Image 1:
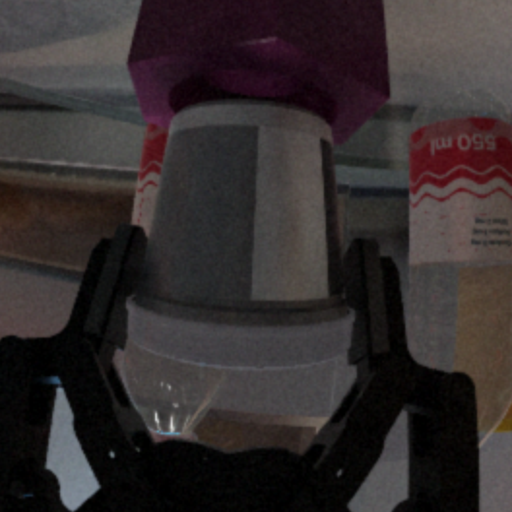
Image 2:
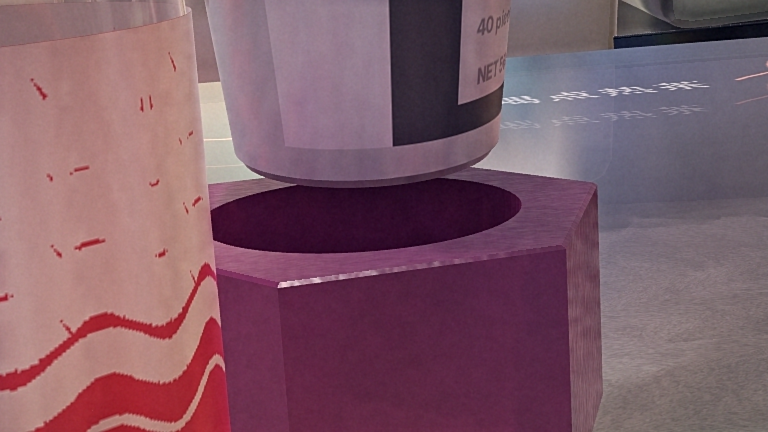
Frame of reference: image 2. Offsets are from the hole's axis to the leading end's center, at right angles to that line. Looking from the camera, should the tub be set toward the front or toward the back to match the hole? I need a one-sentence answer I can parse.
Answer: It should be set toward the front.
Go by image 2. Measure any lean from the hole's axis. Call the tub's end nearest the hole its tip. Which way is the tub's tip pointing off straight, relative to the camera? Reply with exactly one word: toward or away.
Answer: away
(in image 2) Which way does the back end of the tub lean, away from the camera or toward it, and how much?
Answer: Toward the camera, 6 degrees.
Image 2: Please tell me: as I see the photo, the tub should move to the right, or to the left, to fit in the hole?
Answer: To the left
